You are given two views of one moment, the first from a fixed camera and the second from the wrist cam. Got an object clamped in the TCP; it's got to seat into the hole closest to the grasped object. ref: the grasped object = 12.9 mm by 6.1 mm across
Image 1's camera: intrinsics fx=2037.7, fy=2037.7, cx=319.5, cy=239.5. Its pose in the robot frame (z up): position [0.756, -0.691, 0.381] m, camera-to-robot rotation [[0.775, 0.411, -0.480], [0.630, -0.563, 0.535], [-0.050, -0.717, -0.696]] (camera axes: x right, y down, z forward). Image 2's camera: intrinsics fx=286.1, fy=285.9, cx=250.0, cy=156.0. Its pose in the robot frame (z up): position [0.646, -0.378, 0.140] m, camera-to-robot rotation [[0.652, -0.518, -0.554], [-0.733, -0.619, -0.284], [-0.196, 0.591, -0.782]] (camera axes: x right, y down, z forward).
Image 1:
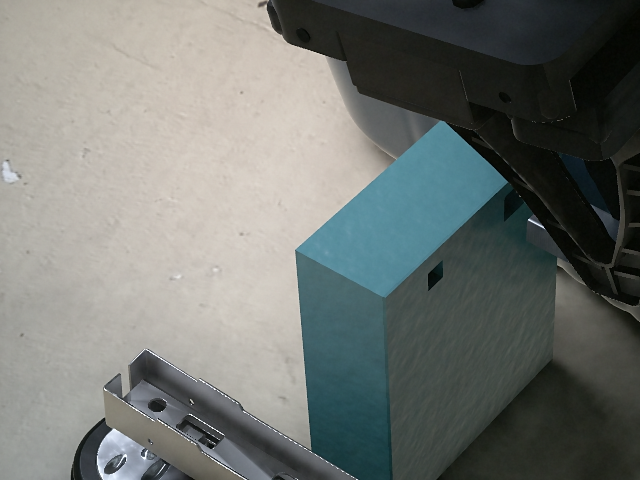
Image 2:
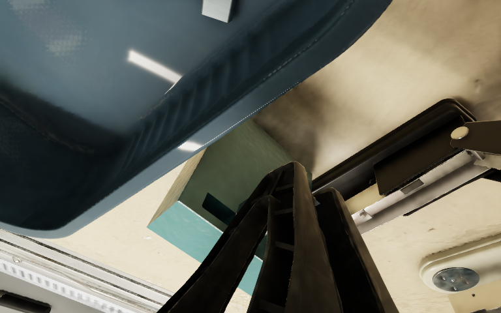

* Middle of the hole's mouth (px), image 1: [522, 192]
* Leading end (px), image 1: [543, 214]
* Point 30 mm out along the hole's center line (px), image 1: [636, 247]
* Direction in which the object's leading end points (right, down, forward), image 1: [-0.77, -0.43, 0.48]
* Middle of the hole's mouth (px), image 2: [219, 210]
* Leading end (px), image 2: [250, 221]
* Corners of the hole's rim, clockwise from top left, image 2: [207, 192], [235, 213], [231, 228], [201, 206]
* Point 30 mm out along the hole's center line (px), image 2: [274, 171]
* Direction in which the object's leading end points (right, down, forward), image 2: [-0.66, 0.52, 0.54]
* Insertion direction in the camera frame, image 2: [-0.65, 0.52, 0.55]
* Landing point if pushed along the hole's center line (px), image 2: [231, 232]
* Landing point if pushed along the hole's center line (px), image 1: [502, 193]
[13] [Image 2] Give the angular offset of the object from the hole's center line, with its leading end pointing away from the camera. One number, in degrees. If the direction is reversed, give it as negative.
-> -1
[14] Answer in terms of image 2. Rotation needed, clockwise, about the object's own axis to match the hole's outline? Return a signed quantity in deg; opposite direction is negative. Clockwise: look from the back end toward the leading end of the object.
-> -1
